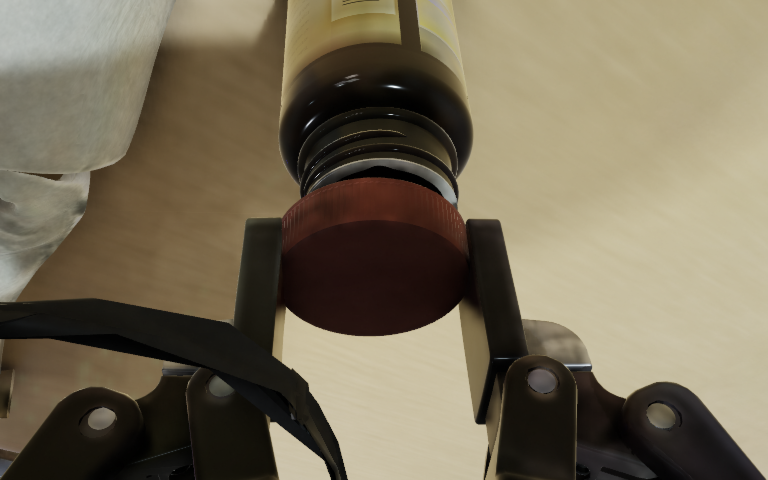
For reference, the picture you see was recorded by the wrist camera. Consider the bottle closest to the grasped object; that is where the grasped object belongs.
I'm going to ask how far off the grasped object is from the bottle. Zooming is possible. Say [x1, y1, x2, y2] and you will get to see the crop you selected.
[220, 70, 520, 370]
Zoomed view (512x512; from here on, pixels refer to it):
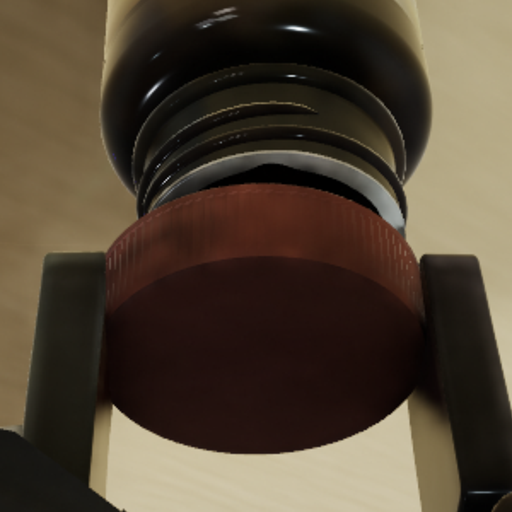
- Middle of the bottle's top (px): (273, 249)
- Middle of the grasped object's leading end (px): (258, 296)
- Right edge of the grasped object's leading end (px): (421, 290)
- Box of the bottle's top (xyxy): [141, 155, 403, 330]
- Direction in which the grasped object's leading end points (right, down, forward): [-0.03, -0.77, 0.64]
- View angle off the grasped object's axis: 50°
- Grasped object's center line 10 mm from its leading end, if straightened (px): (261, 360)
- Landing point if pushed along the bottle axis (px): (256, 242)
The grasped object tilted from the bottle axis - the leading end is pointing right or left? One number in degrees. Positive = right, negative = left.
0
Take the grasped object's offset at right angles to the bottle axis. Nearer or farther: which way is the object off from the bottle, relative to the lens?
Nearer
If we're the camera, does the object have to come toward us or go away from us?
away from us
